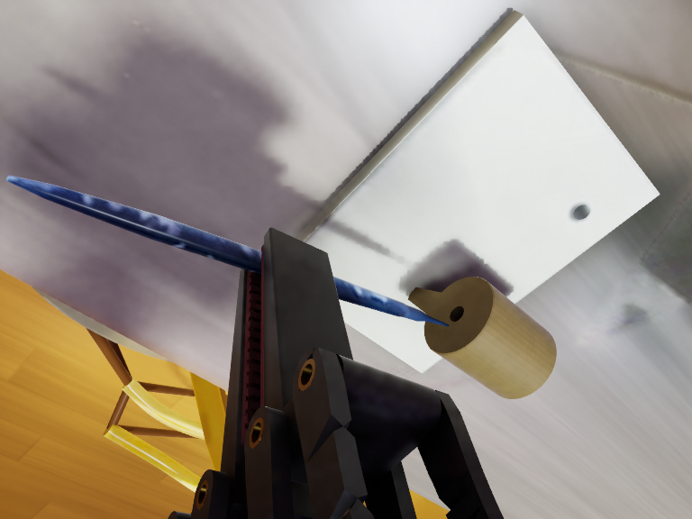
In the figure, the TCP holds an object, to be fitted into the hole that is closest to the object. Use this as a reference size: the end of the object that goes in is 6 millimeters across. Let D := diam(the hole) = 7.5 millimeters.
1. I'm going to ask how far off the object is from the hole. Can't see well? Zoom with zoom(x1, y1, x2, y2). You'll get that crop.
zoom(400, 280, 500, 380)
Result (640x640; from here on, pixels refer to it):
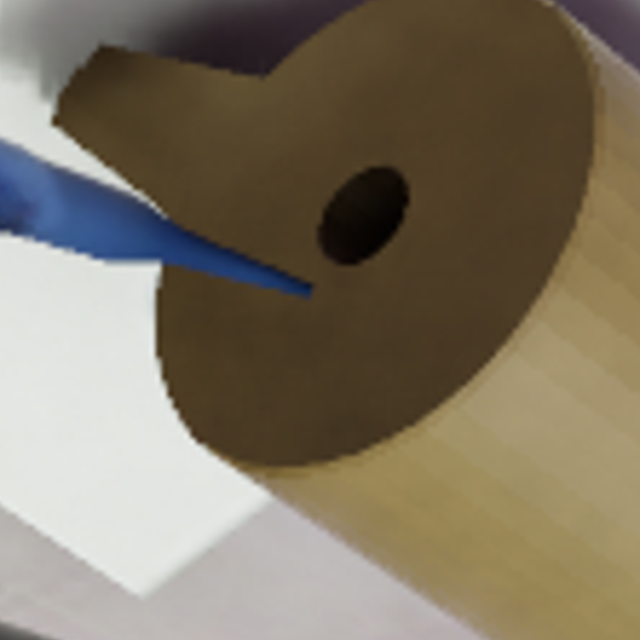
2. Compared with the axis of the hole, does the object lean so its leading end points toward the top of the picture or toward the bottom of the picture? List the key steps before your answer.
Leading end at (308,290)
20 mm back along its center line: (83,215)
If it were straight, that would be at (101,140)
The difference has a component of 70.4 px toward the bottom of the picture
At about 15.95 px/mm, that's 70.4 / 15.95 = 4.4 mm
Its tail end leans asin(4.4 / 20) = 13° that way, so its leading end points toward the top of the picture
Answer: Up
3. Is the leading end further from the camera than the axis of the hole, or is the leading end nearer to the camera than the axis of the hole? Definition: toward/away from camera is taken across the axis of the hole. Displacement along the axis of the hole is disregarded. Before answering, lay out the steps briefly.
Leading end at (308,290), hole at (363,215)
Gap along the axis ≈ 2.3 mm
Pushed straight in, it lands at (330,306)
Its miss has a component of 28.6 px nearer to the camera
Scale that way ≈ 9.7 px/mm
Offset = 28.6 / 9.7 = 2.9 mm
Answer: Nearer
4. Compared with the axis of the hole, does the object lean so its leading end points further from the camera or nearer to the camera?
Further
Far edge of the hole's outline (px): (333,194)
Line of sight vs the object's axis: 46°
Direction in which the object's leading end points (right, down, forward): [0.80, 0.30, 0.52]
